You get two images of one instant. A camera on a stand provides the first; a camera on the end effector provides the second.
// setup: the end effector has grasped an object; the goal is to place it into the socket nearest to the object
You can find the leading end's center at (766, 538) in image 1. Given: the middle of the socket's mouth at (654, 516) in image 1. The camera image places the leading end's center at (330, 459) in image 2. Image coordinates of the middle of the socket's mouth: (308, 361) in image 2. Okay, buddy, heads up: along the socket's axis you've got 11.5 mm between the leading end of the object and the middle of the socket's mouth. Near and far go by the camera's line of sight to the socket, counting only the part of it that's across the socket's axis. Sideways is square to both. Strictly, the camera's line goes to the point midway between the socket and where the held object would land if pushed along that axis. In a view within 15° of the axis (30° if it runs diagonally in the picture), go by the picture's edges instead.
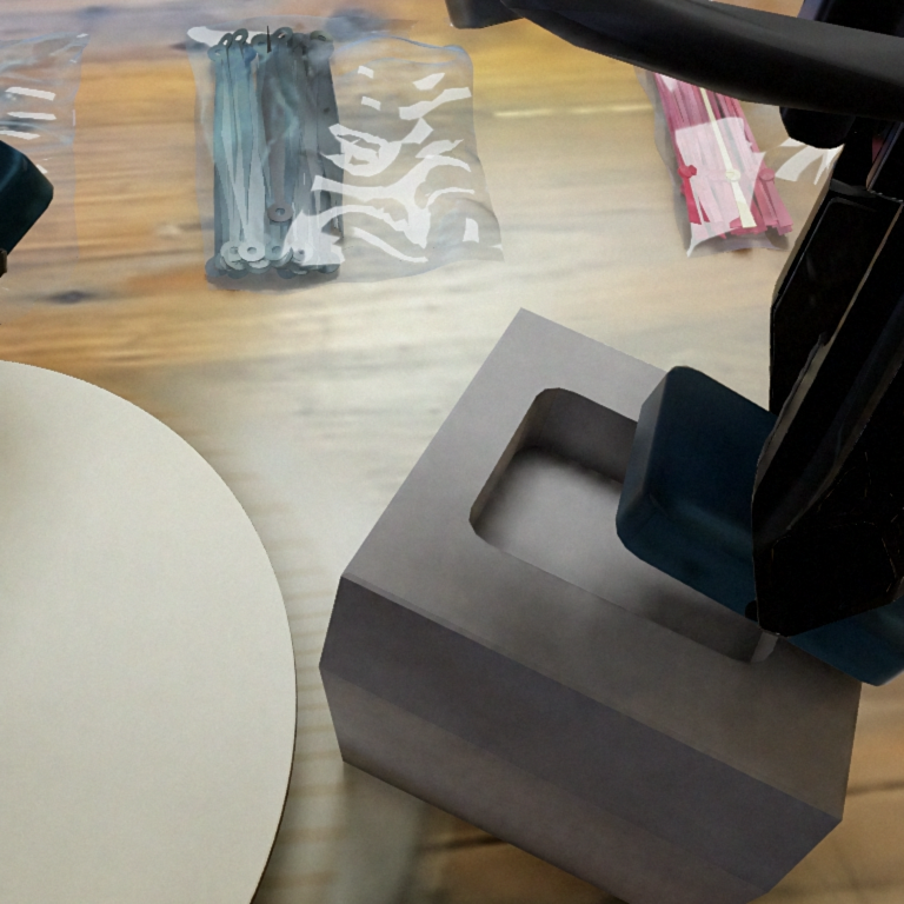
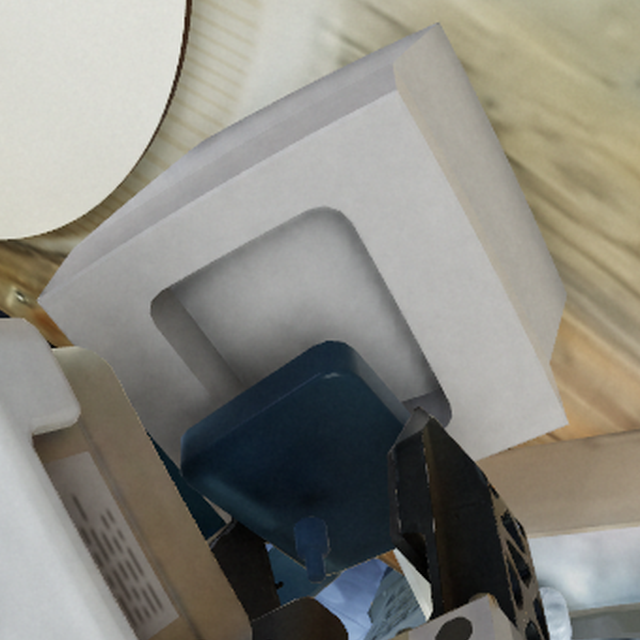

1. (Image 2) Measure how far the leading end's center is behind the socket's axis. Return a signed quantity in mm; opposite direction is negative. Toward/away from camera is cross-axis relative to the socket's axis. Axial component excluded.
19.0
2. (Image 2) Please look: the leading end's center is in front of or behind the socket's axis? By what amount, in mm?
behind, 19.0 mm
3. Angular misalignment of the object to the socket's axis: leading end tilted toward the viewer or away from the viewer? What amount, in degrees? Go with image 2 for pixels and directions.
toward, 6.5 degrees
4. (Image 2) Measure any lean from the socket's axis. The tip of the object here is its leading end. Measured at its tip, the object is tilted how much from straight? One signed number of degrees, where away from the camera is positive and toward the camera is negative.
-6.5°
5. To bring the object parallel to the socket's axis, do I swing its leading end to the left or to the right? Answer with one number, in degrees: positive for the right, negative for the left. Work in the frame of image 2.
9.7
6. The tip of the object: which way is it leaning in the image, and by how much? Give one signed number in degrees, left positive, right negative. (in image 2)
9.7°
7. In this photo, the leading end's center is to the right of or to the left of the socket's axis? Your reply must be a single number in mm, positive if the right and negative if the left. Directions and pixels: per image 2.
7.0
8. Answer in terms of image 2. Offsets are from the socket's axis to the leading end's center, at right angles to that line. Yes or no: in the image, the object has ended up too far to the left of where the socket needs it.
No
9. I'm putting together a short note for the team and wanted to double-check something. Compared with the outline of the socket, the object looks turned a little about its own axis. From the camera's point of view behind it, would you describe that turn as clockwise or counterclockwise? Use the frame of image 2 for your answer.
Counterclockwise
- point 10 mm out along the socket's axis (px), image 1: (672, 482)
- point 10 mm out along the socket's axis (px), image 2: (306, 385)
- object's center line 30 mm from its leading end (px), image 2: (347, 561)
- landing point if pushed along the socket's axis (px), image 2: (332, 429)
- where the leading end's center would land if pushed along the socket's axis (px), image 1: (741, 576)
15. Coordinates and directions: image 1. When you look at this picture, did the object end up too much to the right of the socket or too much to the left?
right
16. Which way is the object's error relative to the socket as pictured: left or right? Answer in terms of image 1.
Right
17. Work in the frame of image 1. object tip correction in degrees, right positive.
10.1
